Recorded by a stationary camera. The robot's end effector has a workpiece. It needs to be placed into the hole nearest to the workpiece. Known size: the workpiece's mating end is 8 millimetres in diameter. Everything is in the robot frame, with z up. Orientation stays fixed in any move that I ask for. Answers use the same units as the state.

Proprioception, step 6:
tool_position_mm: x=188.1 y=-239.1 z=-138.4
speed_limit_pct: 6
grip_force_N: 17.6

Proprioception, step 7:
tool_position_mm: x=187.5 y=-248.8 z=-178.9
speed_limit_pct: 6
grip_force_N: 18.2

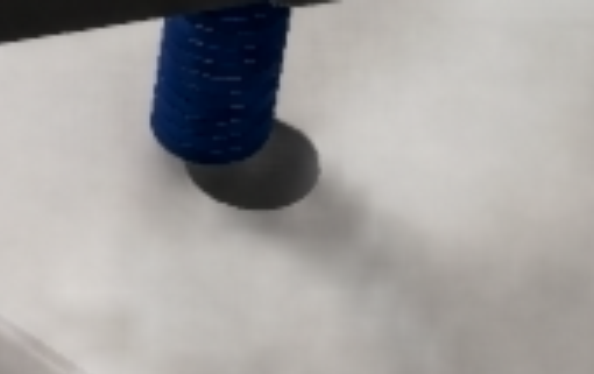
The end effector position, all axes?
x=187.5 y=-248.8 z=-178.9

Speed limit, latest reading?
6%

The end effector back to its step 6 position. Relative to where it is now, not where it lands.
x=0.6 y=9.7 z=40.5

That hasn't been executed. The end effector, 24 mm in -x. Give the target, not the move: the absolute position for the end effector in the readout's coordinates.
x=163.5 y=-248.8 z=-178.9

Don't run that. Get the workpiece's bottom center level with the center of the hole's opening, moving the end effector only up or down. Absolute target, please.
x=187.5 y=-248.8 z=-179.4
